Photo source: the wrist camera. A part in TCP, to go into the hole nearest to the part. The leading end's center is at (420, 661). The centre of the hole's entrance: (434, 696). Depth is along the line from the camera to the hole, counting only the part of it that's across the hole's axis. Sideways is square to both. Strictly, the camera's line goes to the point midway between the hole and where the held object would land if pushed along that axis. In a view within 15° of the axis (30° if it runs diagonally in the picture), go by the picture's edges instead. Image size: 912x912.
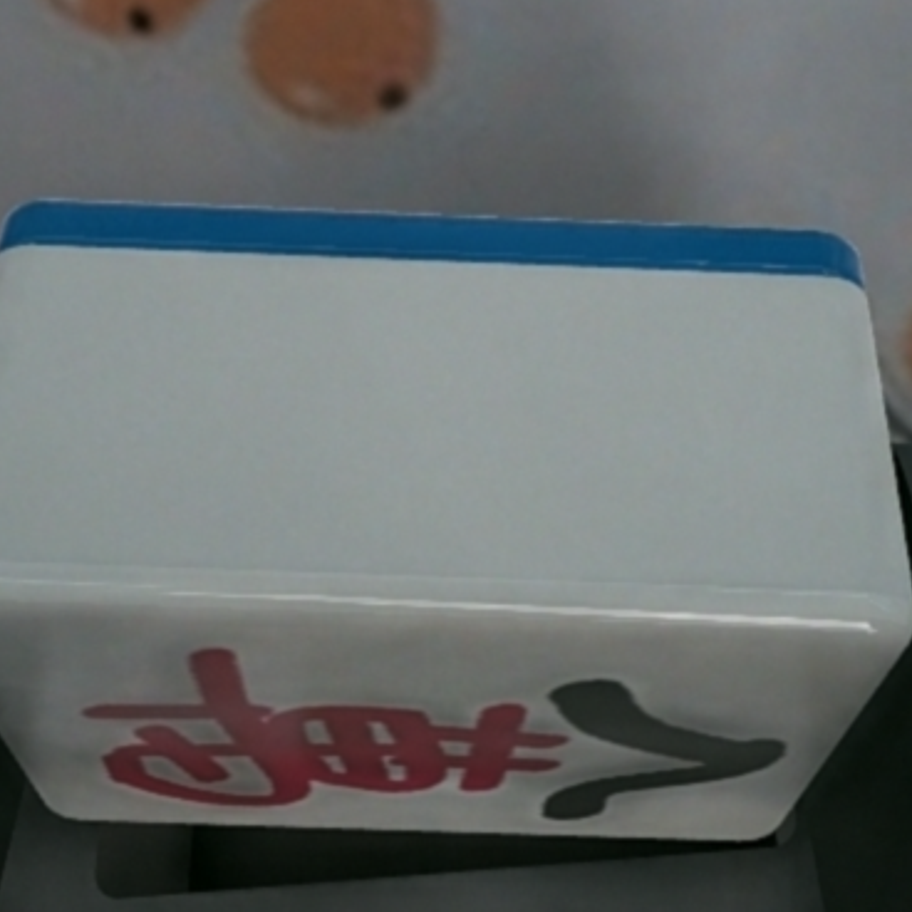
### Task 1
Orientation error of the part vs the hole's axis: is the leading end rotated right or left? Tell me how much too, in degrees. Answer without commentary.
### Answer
9° left

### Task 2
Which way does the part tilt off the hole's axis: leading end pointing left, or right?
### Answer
left

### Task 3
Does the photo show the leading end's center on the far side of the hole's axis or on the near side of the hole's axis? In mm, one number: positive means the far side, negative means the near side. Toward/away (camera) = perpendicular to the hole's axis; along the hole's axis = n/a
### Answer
-0.3

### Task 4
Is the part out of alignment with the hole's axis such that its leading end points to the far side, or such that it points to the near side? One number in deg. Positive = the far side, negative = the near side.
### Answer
5

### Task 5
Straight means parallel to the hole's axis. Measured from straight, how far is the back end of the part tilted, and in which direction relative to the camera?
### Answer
5°, toward the camera

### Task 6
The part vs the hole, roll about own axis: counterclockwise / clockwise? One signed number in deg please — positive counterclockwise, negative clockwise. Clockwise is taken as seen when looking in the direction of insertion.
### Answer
-3

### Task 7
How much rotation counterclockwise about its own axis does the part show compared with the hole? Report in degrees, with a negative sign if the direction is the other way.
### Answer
-3

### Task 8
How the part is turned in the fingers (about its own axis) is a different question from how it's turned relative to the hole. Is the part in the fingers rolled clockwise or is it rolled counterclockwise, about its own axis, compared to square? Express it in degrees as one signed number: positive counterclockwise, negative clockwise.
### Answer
-1
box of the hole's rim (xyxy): [91, 510, 800, 901]
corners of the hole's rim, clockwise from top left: (127, 571), (746, 510), (800, 845), (91, 901)
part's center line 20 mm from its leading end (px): (423, 515)
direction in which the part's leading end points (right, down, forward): [-0.04, 0.57, 0.82]
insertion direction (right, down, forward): [0.13, 0.58, 0.80]
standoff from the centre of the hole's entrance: 6.4 mm
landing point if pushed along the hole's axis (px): (436, 699)
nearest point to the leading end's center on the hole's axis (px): (418, 658)
